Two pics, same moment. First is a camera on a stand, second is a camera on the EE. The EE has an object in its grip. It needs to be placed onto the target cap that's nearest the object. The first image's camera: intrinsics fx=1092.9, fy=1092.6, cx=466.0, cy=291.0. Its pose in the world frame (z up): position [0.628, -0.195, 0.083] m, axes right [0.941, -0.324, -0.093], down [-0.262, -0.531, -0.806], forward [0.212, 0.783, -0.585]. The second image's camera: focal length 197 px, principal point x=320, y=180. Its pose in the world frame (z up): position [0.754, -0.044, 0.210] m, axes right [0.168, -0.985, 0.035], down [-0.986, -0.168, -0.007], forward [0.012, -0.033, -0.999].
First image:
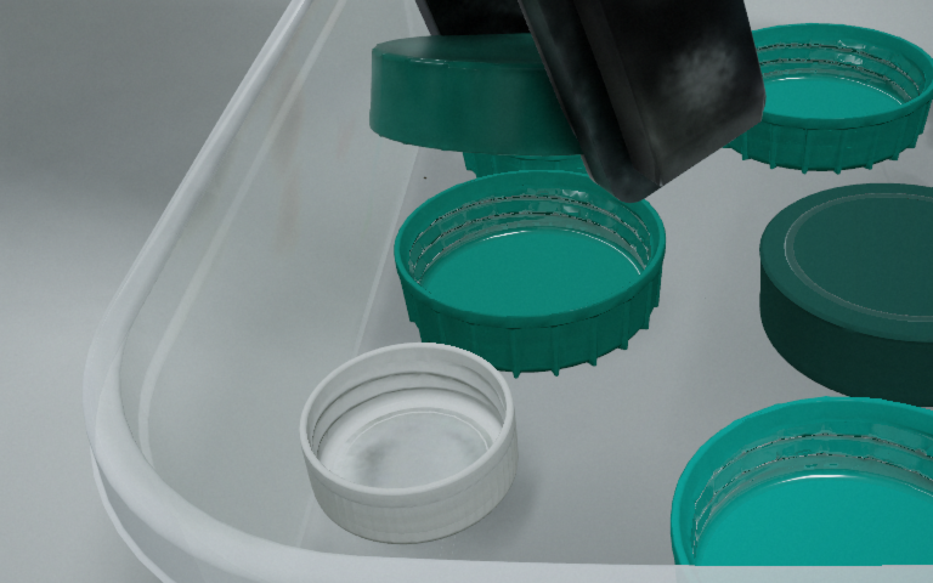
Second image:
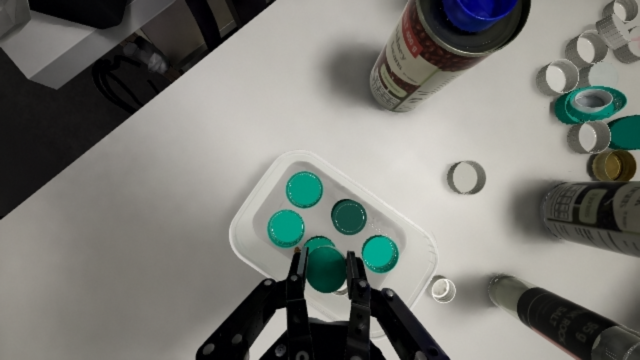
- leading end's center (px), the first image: x=526, y=126
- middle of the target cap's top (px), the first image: x=528, y=234
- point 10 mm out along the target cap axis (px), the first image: x=524, y=177
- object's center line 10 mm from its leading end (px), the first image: x=528, y=49
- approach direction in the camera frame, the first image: [0.09, 0.81, 0.58]
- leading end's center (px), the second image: x=327, y=267
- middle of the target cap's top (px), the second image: x=319, y=255
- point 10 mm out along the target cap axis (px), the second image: x=319, y=259
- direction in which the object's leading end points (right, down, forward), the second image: [0.19, 0.24, 0.95]
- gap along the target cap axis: 22.3 mm
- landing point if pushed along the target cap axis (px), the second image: x=325, y=258
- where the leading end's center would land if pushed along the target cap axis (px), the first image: x=535, y=263
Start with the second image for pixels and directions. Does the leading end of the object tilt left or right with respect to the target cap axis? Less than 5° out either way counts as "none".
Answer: right
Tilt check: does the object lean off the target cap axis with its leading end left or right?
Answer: right
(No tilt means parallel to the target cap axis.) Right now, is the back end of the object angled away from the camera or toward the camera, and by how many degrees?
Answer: Toward the camera, 15 degrees
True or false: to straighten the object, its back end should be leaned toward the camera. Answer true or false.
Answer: false
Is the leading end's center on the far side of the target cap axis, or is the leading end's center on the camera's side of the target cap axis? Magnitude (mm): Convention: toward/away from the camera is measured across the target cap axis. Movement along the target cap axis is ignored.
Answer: far side, 3.9 mm
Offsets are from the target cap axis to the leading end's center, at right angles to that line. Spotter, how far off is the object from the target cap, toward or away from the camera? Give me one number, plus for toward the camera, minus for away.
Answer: -3.9 mm
